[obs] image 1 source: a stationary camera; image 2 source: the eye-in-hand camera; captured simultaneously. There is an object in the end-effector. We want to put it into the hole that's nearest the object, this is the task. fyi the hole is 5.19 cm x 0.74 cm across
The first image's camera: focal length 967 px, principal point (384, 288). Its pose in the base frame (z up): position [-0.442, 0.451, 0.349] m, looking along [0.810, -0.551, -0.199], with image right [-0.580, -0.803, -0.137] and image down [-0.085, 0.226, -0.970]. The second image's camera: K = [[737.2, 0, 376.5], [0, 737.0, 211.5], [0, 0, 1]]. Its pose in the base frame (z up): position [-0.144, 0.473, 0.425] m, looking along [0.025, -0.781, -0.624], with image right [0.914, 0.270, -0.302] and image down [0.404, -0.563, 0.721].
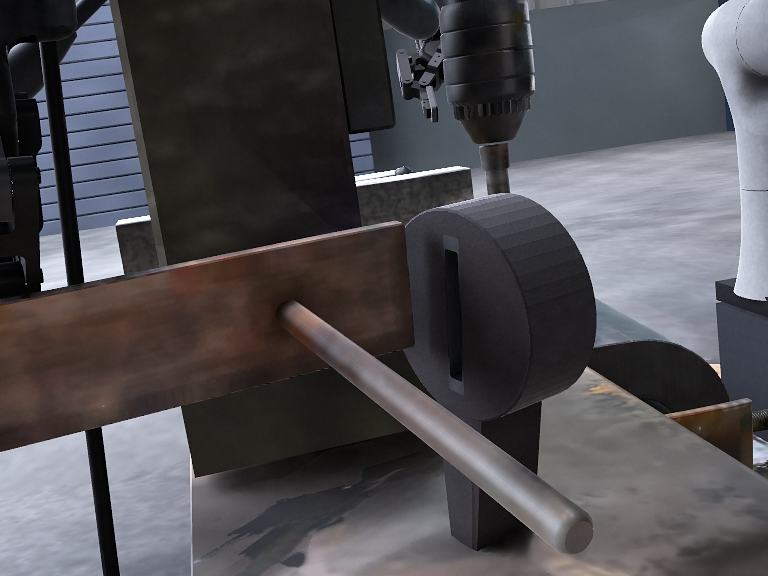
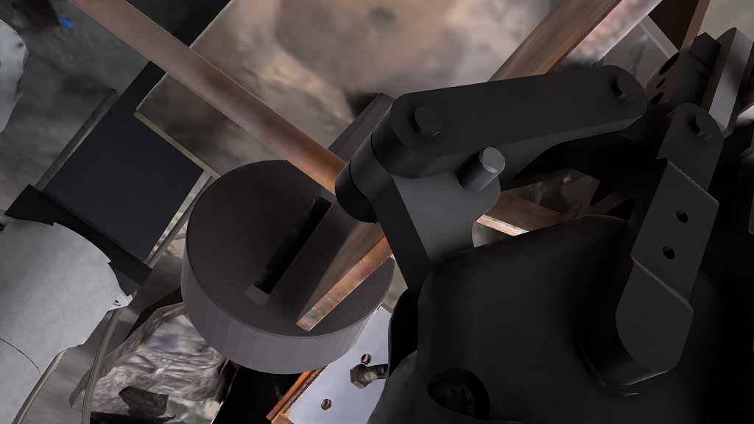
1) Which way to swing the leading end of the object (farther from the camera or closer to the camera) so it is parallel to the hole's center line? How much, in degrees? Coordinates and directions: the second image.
closer, 0.7°
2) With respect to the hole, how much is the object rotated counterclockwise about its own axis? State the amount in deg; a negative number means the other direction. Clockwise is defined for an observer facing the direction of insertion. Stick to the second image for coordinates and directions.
1.1
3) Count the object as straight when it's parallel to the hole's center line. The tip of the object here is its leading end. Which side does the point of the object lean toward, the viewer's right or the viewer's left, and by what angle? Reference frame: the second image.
The viewer's left, 10.6°
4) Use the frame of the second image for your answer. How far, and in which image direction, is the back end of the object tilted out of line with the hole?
10.6° to the right
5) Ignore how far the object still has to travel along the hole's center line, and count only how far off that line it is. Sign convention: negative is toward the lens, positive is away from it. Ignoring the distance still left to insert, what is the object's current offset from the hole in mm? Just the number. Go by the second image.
-13
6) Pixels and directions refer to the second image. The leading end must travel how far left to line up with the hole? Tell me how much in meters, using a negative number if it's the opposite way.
0.018
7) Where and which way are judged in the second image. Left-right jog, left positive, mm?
18 mm
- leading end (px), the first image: (407, 284)
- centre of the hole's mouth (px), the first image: (453, 316)
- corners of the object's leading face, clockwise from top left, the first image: (398, 219), (405, 222), (416, 346), (409, 342)
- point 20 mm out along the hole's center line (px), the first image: (412, 329)
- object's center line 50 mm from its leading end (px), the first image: (287, 311)
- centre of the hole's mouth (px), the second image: (294, 241)
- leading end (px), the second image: (331, 278)
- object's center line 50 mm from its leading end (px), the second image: (390, 215)
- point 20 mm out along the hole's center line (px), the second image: (304, 213)
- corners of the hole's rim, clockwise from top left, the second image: (317, 194), (332, 203), (269, 294), (251, 284)
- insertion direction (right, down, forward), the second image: [-0.27, 0.56, 0.78]
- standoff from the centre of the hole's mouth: 0.006 m
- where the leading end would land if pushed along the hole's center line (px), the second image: (327, 285)
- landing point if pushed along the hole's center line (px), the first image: (419, 280)
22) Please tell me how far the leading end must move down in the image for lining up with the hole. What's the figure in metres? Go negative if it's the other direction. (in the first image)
0.017
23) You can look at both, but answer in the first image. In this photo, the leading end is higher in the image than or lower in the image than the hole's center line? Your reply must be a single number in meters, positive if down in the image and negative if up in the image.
-0.017
